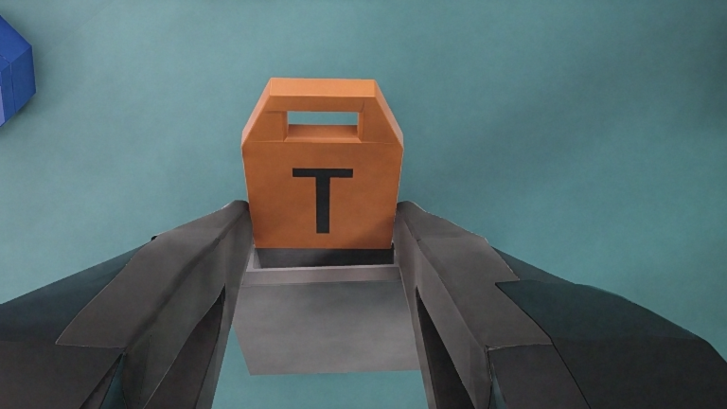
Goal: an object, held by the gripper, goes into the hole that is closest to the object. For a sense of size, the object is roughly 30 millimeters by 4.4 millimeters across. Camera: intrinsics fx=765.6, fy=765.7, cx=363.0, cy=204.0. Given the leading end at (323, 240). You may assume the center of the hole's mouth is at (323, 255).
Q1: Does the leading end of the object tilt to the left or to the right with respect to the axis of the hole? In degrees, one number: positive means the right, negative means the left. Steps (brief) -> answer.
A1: Leading end at (323, 240)
30 mm back along its center line: (322, 154)
If it were straight, that would be at (312, 152)
The difference has a component of 10.3 px to the right
At about 5.26 px/mm, that's 10.3 / 5.26 = 2.0 mm
Its tail end leans asin(2.0 / 30) = 4° that way, so its leading end points to the left
Final answer: -4
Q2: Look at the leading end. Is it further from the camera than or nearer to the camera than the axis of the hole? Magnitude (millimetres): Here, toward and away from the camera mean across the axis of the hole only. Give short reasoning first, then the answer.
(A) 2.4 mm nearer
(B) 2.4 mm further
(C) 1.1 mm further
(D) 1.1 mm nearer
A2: Leading end at (323, 240), hole at (323, 255)
Gap along the axis ≈ 2.3 mm
Pushed straight in, it lands at (323, 246)
Its miss has a component of 8.9 px further from the camera
Scale that way ≈ 3.73 px/mm
Offset = 8.9 / 3.73 = 2.4 mm
Final answer: B
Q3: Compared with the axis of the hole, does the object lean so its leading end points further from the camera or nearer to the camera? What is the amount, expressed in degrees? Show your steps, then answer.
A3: If it were straight, the object would be seen about 34° from end-on
It's seen about 33° from end-on
Its tail end leans 34 - 33 = 1° nearer to the camera, so its leading end points further from the camera
Final answer: 1° further
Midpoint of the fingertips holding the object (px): (323, 215)
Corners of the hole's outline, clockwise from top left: (254, 247), (393, 242), (395, 264), (252, 268)
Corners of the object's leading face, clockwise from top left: (255, 231), (390, 233), (391, 249), (254, 248)
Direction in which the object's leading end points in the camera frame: [-0.04, 0.59, 0.81]
